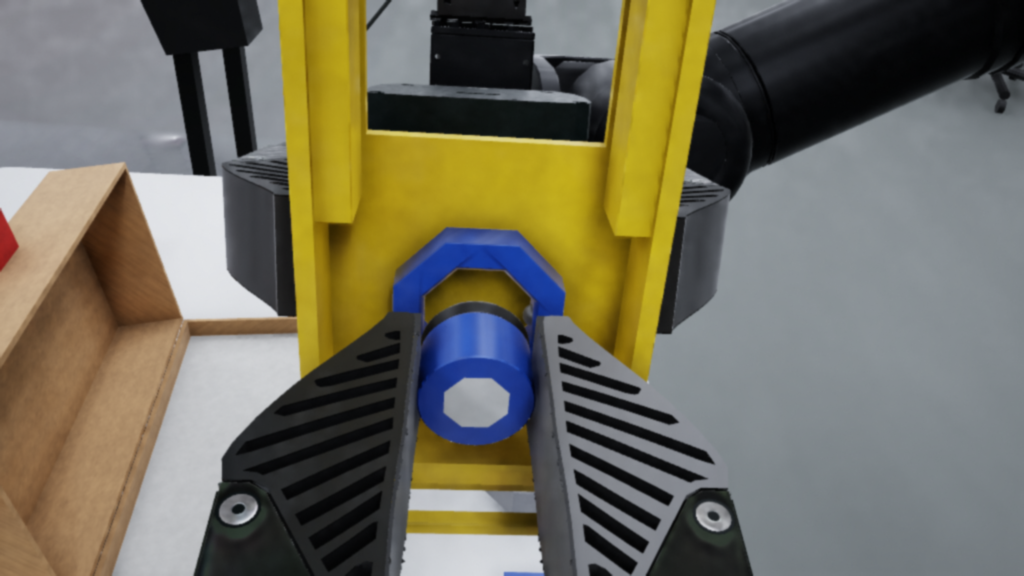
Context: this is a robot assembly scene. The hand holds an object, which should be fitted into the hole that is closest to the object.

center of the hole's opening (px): (477, 321)
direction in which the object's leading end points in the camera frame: [-0.05, -0.55, 0.83]
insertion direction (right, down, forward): [-0.05, -0.47, 0.88]
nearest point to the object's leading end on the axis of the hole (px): (478, 338)
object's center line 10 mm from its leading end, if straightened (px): (475, 366)
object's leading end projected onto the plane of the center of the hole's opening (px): (474, 322)

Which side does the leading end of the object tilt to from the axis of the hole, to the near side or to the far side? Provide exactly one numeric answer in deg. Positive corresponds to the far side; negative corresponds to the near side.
-6

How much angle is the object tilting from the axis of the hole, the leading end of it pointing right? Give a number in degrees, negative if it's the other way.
0

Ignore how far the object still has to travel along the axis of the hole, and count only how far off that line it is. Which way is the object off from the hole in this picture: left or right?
left

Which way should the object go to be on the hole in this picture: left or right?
right
